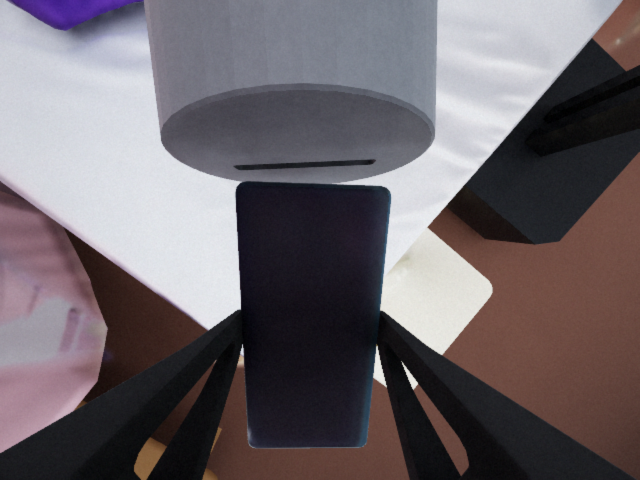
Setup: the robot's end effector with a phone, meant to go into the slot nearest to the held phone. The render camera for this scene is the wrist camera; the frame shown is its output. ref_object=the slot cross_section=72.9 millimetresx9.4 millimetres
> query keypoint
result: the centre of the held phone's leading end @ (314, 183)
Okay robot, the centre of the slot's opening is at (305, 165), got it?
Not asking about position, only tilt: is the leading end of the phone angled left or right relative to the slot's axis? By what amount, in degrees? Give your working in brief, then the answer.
Leading end at (314, 183)
50 mm back along its center line: (312, 284)
If it were straight, that would be at (319, 287)
The difference has a component of 7.1 px left
At about 1.98 px/mm, that's 7.1 / 1.98 = 3.6 mm
Its tail end leans asin(3.6 / 50) = 4° that way, so its leading end points right
Final answer: 4 degrees right
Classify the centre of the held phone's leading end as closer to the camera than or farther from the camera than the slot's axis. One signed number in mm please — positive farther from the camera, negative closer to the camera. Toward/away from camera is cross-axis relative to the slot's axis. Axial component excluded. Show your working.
Leading end at (314, 183), slot at (305, 165)
Gap along the axis ≈ 12.0 mm
Pushed straight in, it lands at (313, 157)
Its miss has a component of 7.7 px closer to the camera
Scale that way ≈ 0.64 px/mm
Offset = 7.7 / 0.64 = 12.0 mm
Final answer: -12.0
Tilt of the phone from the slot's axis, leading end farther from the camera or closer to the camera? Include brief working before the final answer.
If it were straight, the phone would be seen about 79° from end-on
It's seen about 84° from end-on
Its tail end leans 84 - 79 = 5° farther from the camera, so its leading end points closer to the camera
Final answer: Closer
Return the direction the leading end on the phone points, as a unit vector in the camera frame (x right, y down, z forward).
[0.03, -0.98, -0.19]
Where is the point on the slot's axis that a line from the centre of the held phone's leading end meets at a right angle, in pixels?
(306, 188)
